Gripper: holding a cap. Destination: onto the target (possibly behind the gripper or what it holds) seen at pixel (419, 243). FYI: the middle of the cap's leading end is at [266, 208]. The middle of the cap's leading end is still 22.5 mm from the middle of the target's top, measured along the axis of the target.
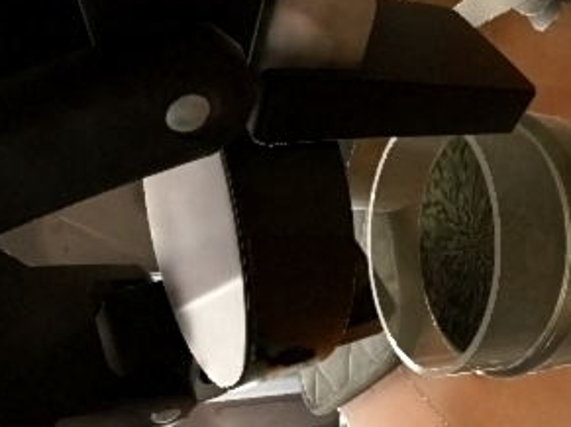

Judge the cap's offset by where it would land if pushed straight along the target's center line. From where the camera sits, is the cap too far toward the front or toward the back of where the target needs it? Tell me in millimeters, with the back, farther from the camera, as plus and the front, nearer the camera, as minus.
+2.3 mm
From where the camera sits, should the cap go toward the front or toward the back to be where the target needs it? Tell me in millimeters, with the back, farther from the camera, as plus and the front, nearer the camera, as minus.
-2.3 mm
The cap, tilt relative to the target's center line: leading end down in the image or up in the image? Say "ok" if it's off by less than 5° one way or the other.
Up
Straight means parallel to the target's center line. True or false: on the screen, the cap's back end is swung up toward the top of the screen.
False
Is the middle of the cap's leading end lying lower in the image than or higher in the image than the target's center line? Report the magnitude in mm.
Higher, 5.2 mm
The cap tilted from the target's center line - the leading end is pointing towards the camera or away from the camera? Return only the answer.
Away
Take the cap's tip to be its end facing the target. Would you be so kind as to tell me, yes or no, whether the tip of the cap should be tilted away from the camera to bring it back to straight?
No
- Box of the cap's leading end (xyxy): [212, 44, 357, 364]
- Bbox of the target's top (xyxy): [367, 110, 499, 377]
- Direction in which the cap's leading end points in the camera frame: [0.79, -0.24, 0.57]
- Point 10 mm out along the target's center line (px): [357, 244]
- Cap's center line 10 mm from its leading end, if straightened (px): [194, 209]
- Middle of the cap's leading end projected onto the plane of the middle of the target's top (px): [412, 209]
